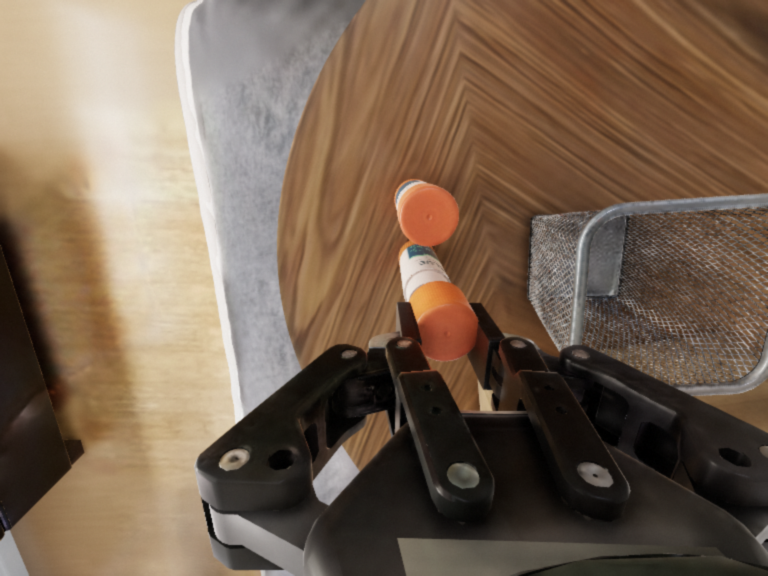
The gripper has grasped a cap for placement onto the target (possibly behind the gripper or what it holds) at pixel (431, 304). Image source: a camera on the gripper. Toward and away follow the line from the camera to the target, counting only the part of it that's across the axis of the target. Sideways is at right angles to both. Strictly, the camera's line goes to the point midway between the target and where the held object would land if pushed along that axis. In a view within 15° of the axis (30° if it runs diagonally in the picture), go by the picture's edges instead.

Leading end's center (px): (436, 308)
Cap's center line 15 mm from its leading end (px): (442, 323)
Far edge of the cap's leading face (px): (445, 332)
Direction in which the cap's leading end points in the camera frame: [-0.03, -0.37, 0.93]
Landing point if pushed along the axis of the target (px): (433, 299)
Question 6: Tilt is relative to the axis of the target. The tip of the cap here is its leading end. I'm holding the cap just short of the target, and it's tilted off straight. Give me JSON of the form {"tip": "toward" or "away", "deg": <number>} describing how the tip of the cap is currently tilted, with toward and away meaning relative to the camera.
{"tip": "toward", "deg": 4.0}
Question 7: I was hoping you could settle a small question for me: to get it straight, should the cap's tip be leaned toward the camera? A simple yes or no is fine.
No
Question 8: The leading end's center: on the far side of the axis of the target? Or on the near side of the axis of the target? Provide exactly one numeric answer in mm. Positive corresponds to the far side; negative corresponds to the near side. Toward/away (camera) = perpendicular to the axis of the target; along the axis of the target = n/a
-2
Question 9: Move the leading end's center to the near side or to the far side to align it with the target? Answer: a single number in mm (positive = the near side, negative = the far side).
-2
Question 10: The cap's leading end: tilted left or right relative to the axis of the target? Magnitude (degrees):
Left, 1.0 degrees
